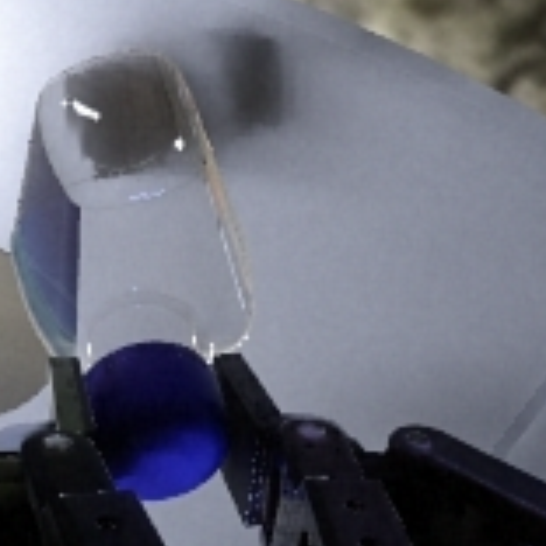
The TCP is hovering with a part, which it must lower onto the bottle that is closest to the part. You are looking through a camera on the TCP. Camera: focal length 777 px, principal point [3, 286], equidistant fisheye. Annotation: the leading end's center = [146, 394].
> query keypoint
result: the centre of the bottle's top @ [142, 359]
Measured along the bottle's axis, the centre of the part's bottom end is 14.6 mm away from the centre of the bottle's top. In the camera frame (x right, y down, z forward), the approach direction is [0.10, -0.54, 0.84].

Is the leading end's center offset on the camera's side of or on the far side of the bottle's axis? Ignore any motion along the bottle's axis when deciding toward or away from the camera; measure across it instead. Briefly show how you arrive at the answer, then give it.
Leading end at [146, 394], bottle at [142, 359]
Gap along the axis ≈ 14.6 mm
Pushed straight on, it lands at [143, 353]
Its miss has a component of 5.7 px towards the camera
Scale that way ≈ 3.45 px/mm
Offset = 5.7 / 3.45 = 1.7 mm
=> camera's side

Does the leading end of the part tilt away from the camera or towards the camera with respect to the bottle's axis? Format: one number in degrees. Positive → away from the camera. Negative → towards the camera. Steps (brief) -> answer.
If it were straight, the part would be seen about 40° from end-on
It's seen about 45° from end-on
Its tail end leans 45 - 40 = 5° away from the camera, so its leading end points towards the camera
=> -5

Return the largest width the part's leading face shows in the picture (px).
143

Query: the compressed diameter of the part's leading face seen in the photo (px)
101

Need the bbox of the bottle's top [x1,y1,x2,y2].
[78, 305, 206, 407]

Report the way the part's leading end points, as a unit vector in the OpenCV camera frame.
[0.00, -0.59, 0.81]

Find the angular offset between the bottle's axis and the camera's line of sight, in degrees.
38
